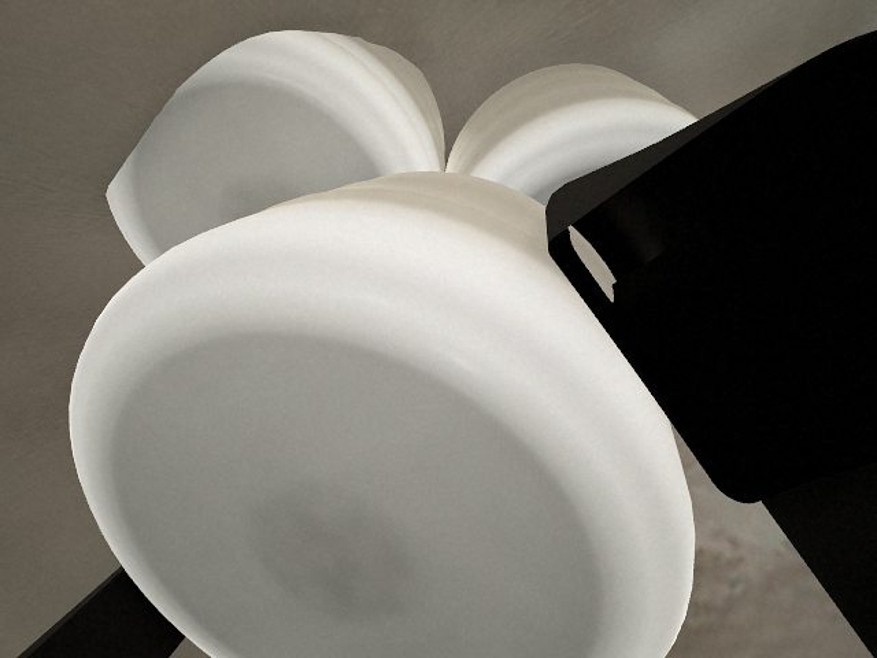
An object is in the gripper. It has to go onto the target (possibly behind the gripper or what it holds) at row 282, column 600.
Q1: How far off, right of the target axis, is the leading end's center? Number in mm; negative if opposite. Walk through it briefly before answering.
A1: Leading end at (433, 371), target at (600, 282)
Gap along the axis ≈ 18.8 mm
Pushed straight on, it lands at (436, 297)
Its miss has a component of 163.6 px left
Scale that way ≈ 5.94 px/mm
Offset = 163.6 / 5.94 = 27.5 mm
So: -27.5
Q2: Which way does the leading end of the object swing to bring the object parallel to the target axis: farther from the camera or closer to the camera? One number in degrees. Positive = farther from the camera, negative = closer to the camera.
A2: -17
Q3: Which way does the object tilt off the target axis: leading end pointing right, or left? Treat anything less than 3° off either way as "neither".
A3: Right
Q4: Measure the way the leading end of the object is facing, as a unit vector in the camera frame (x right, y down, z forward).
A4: [0.24, -0.39, 0.89]
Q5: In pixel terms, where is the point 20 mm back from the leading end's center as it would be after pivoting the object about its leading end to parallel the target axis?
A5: (428, 503)
